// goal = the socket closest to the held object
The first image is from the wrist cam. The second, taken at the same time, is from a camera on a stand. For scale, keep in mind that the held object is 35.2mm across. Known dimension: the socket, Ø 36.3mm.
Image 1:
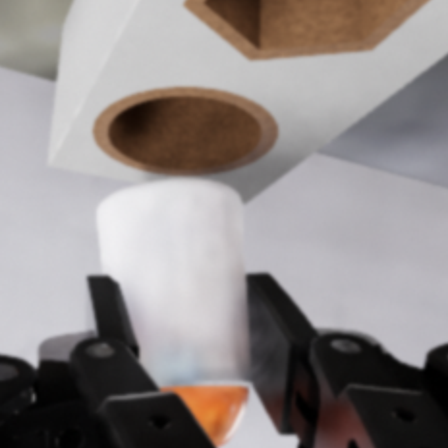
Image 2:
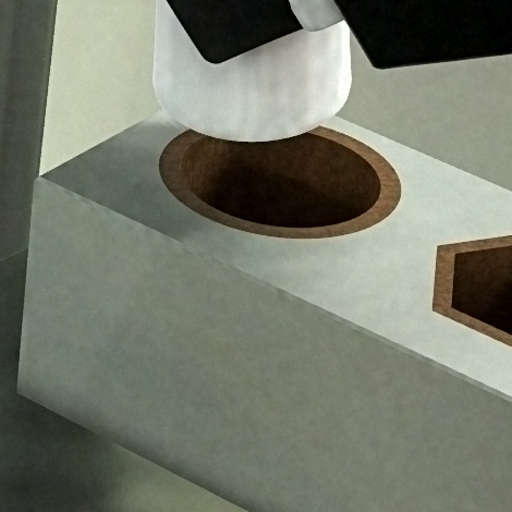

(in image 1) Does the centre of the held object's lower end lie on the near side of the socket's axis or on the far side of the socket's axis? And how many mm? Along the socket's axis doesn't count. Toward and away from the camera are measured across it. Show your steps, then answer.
Image 1: leading end at (167, 201), socket at (183, 136)
Image 2: leading end at (251, 91), socket at (280, 175)
Let g be the gap along the axis, d the offset away from image 1's camera, and s the offset to the right in image 1
s ≈ -2.9 mm
In image 1 it looks 15.8 mm out along the axis: 0.88 g + 0.48 d = 15.8
In image 2 it looks -7.0 mm across the axis (right is positive): -0.98 d - 0.18 s = -7.0
Solving: g = 13.8 mm, d = 7.7 mm
Final answer: 7.7 mm to the far side

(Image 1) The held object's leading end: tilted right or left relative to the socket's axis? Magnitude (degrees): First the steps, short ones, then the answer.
Leading end at (167, 201)
30 mm back along its center line: (176, 321)
If it were straight, that would be at (160, 319)
The difference has a component of 16.1 px right
At about 4.33 px/mm, that's 16.1 / 4.33 = 3.7 mm
Its back end leans asin(3.7 / 30) = 7° that way, so its leading end points left
Final answer: 7 deg left

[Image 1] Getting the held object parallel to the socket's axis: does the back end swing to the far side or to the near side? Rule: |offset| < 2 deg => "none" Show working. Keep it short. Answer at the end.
If it were straight, the held object would be seen about 66° from end-on
It's seen about 71° from end-on
Its back end leans 71 - 66 = 5° to the far side, so its leading end points to the near side
Final answer: Near side

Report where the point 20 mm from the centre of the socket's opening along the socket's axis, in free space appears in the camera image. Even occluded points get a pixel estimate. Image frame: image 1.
(179, 212)

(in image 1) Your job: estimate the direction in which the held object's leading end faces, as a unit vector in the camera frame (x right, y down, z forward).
[-0.03, -0.97, 0.25]

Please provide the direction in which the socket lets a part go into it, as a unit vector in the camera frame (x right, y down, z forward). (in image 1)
[0.11, -0.95, 0.31]

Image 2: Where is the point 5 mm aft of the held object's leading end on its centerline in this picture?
(252, 68)

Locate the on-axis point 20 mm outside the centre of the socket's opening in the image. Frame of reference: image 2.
(293, 76)

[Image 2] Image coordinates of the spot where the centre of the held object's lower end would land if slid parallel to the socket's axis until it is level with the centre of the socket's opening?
(243, 159)

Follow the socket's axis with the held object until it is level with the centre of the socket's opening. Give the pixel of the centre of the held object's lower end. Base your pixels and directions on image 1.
(170, 151)

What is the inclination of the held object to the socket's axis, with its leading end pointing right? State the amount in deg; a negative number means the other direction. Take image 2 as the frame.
6

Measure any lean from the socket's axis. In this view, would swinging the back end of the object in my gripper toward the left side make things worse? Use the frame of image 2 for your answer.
Yes
